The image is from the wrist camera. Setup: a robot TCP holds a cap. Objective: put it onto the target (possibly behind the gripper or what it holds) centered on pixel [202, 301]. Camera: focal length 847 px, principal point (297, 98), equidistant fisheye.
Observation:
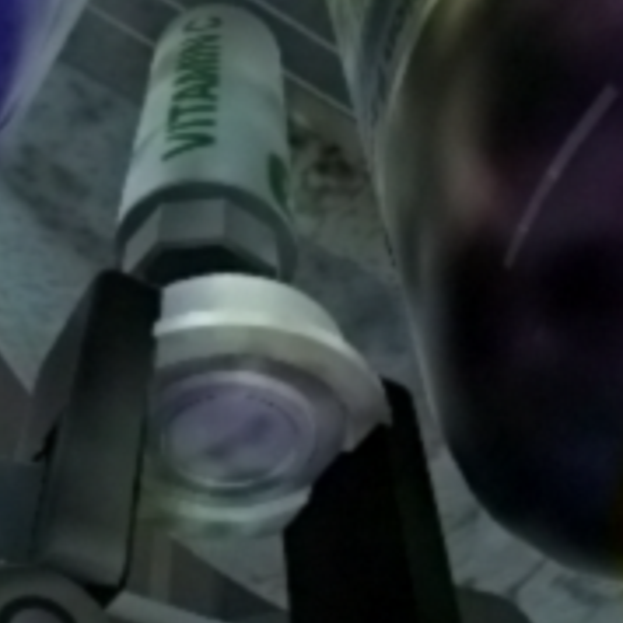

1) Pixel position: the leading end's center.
(227, 368)
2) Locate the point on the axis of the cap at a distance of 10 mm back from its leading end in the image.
(229, 427)
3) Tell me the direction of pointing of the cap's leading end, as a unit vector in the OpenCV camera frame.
[-0.09, -0.39, 0.91]
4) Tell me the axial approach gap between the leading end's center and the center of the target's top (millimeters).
19
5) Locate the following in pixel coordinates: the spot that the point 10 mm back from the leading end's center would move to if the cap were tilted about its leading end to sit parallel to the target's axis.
(226, 431)
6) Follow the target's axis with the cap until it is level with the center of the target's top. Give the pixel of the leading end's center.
(228, 269)
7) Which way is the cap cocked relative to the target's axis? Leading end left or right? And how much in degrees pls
1.8° left
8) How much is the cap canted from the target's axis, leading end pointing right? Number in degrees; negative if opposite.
-1.8
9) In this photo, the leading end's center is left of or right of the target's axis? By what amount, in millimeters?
3 mm right
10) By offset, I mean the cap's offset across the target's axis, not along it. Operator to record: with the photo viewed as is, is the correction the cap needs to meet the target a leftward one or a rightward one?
Leftward
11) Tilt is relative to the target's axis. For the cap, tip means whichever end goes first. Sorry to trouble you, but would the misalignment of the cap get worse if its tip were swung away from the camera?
Yes
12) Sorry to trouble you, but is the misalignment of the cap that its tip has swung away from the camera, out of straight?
Yes
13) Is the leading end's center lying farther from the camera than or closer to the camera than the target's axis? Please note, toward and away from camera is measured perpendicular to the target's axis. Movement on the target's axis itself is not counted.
Closer
